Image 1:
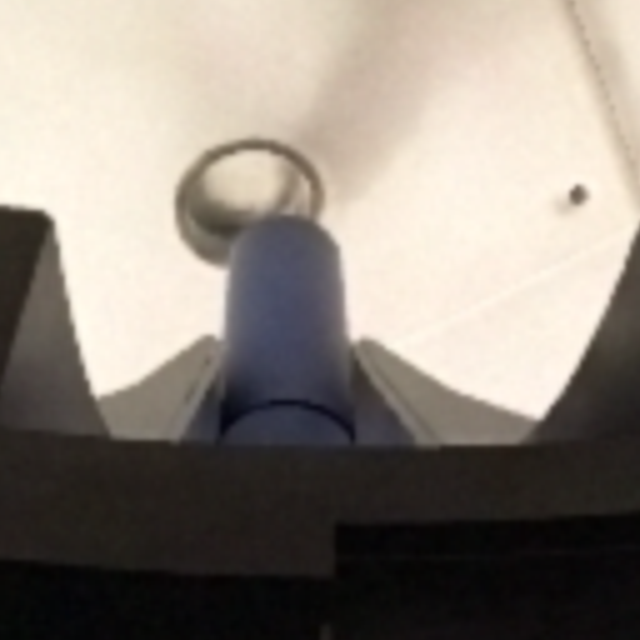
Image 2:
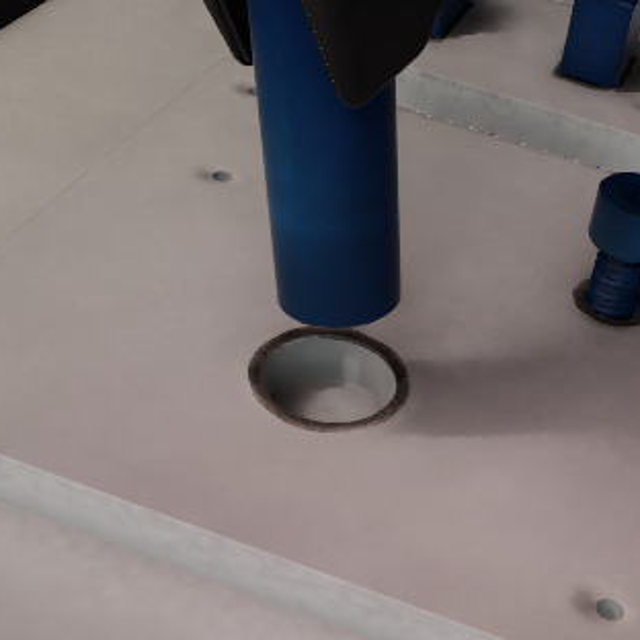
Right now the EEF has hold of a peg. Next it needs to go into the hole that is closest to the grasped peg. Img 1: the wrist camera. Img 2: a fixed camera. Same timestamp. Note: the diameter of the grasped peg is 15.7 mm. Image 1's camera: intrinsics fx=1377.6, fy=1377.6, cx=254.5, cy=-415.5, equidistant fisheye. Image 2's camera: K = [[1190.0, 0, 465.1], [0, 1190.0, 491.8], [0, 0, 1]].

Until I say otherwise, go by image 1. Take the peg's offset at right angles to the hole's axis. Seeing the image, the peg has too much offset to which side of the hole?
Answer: The right
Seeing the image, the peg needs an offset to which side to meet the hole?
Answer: The left
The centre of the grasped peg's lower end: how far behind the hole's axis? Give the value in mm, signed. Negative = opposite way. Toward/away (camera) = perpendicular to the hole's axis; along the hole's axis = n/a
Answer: 2.8
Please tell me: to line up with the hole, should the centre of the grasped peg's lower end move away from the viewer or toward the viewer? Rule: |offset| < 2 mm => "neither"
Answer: Toward
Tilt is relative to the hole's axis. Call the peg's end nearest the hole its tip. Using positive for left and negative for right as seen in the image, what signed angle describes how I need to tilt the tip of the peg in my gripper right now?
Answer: 10°
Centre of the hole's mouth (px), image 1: (250, 207)
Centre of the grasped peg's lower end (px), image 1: (285, 263)
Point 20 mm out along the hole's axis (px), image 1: (273, 264)
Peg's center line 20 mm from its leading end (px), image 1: (285, 332)
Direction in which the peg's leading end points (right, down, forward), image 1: [0.02, 0.03, 1.00]
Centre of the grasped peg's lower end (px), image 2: (339, 298)
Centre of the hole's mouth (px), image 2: (330, 377)
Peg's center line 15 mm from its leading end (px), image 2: (332, 188)
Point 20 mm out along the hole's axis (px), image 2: (340, 257)
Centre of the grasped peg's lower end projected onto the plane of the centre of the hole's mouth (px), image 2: (331, 392)
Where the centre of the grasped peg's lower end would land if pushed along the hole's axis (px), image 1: (266, 218)
